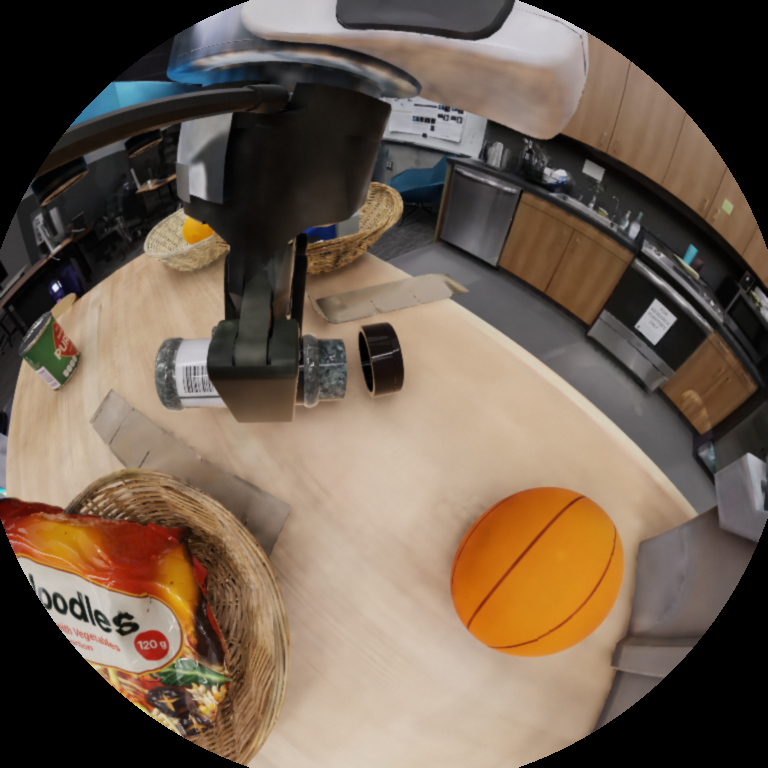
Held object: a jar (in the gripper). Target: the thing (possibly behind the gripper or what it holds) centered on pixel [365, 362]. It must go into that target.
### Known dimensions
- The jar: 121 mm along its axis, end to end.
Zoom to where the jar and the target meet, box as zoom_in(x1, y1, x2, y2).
zoom_in(120, 230, 460, 570)
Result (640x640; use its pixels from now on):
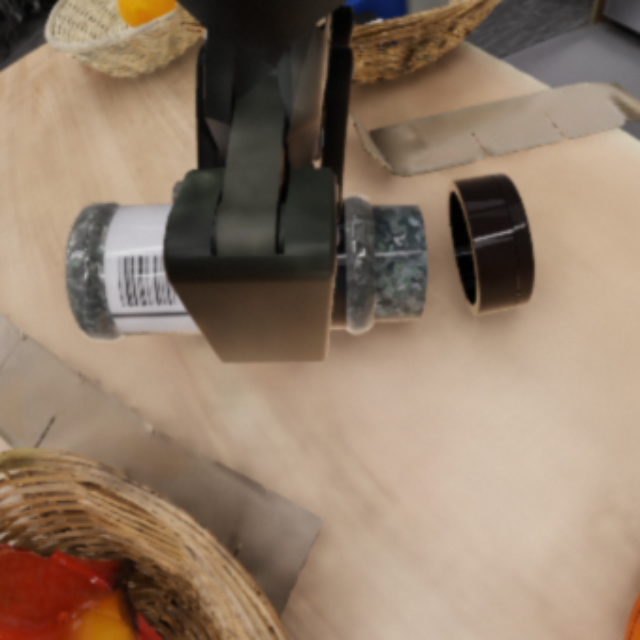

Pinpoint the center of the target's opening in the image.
[461, 248]

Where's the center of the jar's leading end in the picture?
[415, 262]

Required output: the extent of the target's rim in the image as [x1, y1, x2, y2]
[449, 191, 476, 305]

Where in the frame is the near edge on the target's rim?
[471, 246]

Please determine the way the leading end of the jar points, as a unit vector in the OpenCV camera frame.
[0.94, -0.03, 0.33]

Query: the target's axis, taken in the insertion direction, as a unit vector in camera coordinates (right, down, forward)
[0.96, -0.19, 0.20]

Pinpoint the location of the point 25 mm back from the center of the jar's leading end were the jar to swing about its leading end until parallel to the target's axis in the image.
[347, 275]

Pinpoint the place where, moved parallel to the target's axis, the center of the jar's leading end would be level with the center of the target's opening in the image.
[462, 253]

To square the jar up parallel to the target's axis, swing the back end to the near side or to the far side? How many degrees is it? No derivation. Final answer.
7° to the far side

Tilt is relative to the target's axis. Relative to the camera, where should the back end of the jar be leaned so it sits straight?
Away from the camera

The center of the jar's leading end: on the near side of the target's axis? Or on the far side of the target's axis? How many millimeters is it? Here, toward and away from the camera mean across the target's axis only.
Can't tell exactly from this view: somewhere between 11.0 mm to the near side and 8.0 mm to the far side. I'd look again from closer, or from another side.

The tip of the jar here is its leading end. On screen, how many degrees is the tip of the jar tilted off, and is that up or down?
10°, down
